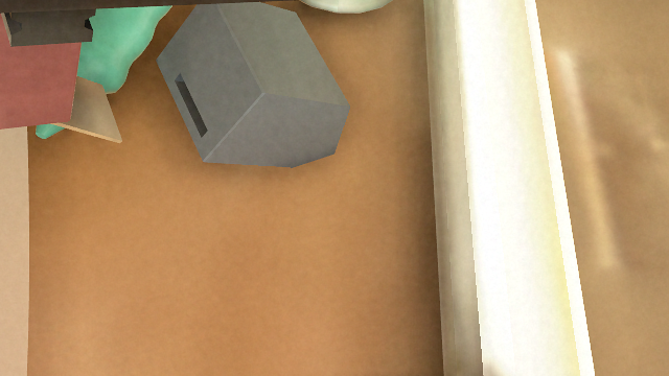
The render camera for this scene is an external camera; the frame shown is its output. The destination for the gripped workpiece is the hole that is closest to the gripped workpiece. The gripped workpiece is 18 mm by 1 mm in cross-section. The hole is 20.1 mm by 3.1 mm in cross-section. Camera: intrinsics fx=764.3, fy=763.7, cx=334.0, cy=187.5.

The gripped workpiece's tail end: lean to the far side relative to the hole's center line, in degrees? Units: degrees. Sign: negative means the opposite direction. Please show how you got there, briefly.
If it were straight, the gripped workpiece would be seen about 57° from end-on
It's seen about 52° from end-on
Its tail end leans 57 - 52 = 5° to the near side, so its leading end points to the far side
So: -5

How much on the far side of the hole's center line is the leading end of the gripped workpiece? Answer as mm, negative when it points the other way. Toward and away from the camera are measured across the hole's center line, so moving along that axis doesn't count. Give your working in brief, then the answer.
Leading end at (111, 113), hole at (190, 104)
Gap along the axis ≈ 22.7 mm
Pushed straight in, it lands at (184, 121)
Its miss has a component of 4.2 px to the far side
Scale that way ≈ 2.35 px/mm
Offset = 4.2 / 2.35 = 1.8 mm
So: 1.8

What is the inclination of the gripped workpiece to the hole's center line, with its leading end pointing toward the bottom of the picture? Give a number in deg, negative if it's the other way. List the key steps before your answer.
Leading end at (111, 113)
10 mm back along its center line: (77, 102)
If it were straight, that would be at (74, 109)
The difference has a component of 7.0 px toward the top of the picture
At about 4.25 px/mm, that's 7.0 / 4.25 = 1.6 mm
Its tail end leans asin(1.6 / 10) = 9° that way, so its leading end points toward the bottom of the picture
So: 9

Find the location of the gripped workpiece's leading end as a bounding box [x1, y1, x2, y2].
[100, 84, 122, 143]

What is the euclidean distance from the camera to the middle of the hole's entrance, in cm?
20.9 cm

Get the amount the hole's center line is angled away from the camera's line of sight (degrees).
52 deg

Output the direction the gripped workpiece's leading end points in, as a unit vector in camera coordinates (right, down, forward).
[0.54, 0.17, 0.82]
